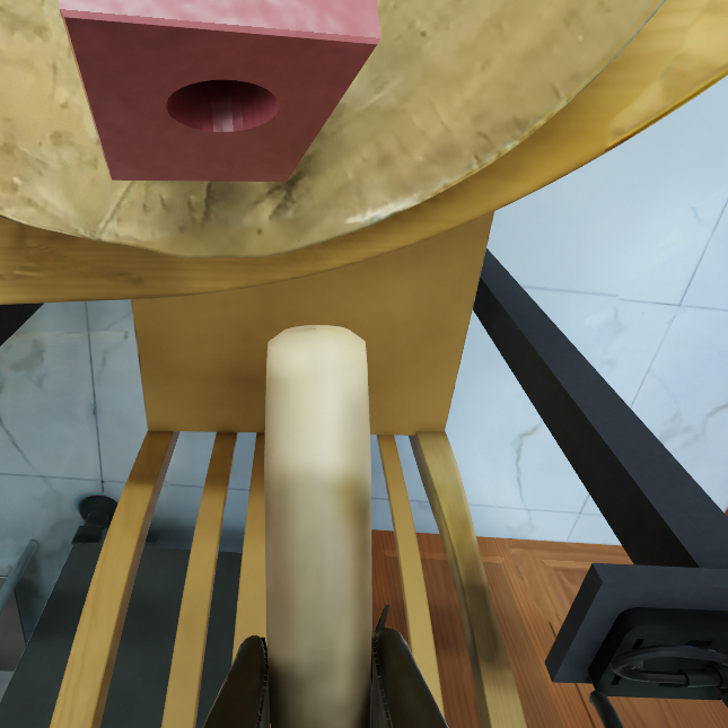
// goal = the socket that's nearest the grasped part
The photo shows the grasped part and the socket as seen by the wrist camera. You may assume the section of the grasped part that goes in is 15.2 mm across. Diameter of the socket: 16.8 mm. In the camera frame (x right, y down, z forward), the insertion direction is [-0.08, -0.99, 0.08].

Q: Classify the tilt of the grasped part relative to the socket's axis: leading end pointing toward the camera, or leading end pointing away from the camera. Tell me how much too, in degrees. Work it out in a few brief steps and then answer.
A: Leading end at (316, 329)
50 mm back along its center line: (319, 647)
If it were straight, that would be at (348, 710)
The difference has a component of 53.8 px away from the camera
At about 4.32 px/mm, that's 53.8 / 4.32 = 12.5 mm
Its rear end leans asin(12.5 / 50) = 14° that way, so its leading end points toward the camera
=> Toward, 14 deg
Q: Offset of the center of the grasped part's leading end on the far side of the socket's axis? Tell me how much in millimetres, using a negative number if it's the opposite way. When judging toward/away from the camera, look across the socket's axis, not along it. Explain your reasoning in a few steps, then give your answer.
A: Leading end at (316, 329), socket at (223, 108)
Gap along the axis ≈ 34.6 mm
Pushed straight in, it lands at (296, 86)
Its miss has a component of 18.2 px toward the camera
Scale that way ≈ 3.27 px/mm
Offset = 18.2 / 3.27 = 5.6 mm
=> -5.6
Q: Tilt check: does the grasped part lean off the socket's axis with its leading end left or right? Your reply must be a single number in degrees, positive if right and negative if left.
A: +3
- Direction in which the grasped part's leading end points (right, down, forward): [-0.01, -0.99, -0.17]
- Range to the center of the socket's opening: 8.7 cm
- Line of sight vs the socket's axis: 64 deg
